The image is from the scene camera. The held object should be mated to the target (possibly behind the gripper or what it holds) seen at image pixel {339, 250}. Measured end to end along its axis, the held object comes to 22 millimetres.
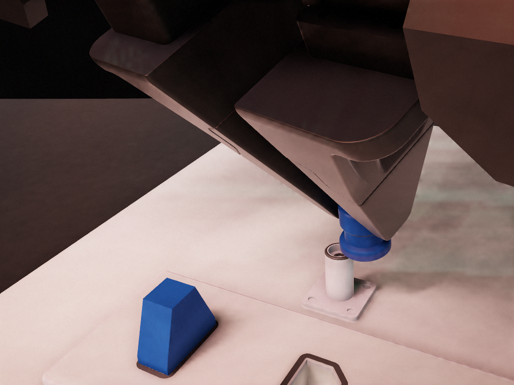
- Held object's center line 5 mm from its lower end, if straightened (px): [365, 231]
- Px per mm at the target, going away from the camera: 2.0
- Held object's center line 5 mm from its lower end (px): [364, 232]
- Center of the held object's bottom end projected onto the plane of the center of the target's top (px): [365, 250]
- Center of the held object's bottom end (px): [365, 246]

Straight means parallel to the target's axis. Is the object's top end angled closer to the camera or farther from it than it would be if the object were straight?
It's angled closer to the camera.

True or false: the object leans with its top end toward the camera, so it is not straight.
True
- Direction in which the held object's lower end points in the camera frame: [0.15, 0.83, 0.54]
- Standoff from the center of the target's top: 1.5 mm
